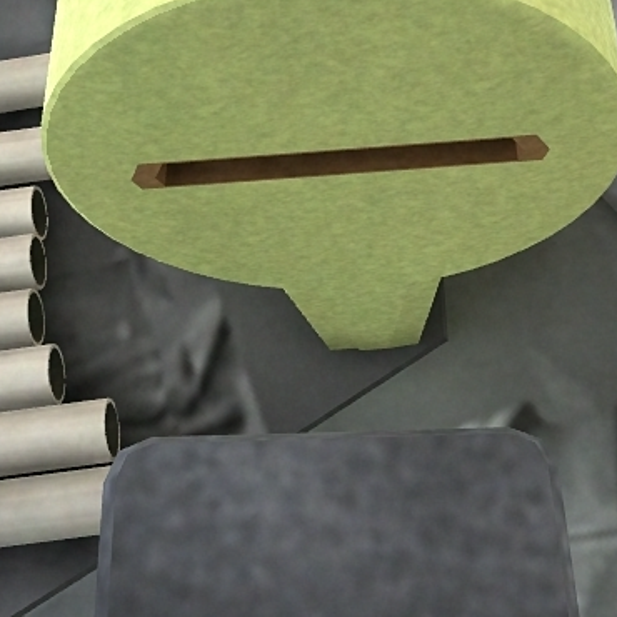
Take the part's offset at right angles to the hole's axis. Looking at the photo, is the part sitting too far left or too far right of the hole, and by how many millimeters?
Too far left, 1.9 mm
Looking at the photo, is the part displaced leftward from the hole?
Yes
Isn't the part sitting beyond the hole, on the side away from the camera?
No
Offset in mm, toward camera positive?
14.9 mm
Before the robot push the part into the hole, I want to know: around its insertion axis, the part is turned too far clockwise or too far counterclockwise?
Too far clockwise
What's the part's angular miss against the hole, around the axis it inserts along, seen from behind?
7.7 degrees clockwise
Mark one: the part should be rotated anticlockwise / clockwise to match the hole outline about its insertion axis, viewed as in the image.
anticlockwise
